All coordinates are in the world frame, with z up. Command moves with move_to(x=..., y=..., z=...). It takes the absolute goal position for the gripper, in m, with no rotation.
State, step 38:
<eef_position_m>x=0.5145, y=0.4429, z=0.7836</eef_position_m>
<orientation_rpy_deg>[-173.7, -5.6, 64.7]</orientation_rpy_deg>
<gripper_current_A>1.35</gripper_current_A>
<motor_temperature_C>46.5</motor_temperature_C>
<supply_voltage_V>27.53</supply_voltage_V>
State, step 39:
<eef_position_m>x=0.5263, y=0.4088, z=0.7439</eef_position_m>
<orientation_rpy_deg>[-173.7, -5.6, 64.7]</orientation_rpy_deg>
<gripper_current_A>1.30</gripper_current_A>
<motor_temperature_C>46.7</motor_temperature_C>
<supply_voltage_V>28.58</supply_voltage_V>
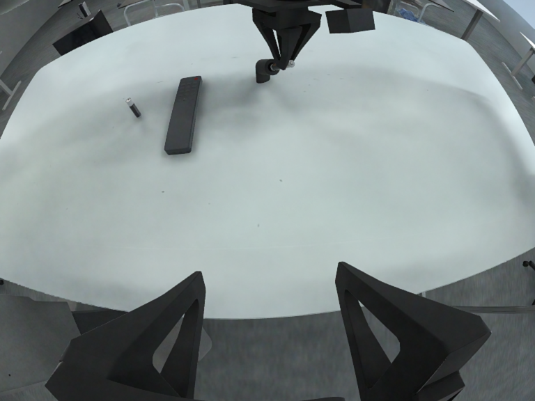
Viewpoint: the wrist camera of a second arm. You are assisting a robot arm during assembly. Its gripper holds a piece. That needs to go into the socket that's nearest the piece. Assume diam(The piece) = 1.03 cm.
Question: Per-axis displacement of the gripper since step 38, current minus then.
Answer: x=0.0118, y=-0.0341, z=-0.0397
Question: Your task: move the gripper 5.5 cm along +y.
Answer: move_to(x=0.5263, y=0.4638, z=0.7439)
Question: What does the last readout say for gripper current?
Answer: 1.30 A
